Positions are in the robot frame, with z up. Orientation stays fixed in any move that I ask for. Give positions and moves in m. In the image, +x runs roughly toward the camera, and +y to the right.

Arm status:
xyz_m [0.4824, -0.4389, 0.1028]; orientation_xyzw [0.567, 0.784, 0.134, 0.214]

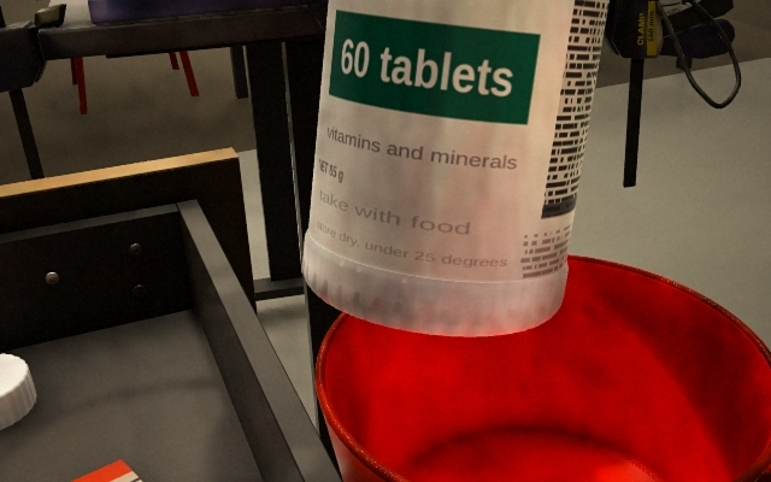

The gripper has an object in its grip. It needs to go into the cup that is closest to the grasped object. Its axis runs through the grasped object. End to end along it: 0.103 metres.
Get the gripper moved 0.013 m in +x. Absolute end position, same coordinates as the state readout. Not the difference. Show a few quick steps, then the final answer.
Now at [0.4824, -0.4389, 0.1028]
Move by [0.0130, 0.0000, 0.0000]
x: 0.4824 + 0.0130 = 0.4954
y: -0.4389 + 0.0000 = -0.4389
z: 0.1028 + 0.0000 = 0.1028
Answer: [0.4954, -0.4389, 0.1028]
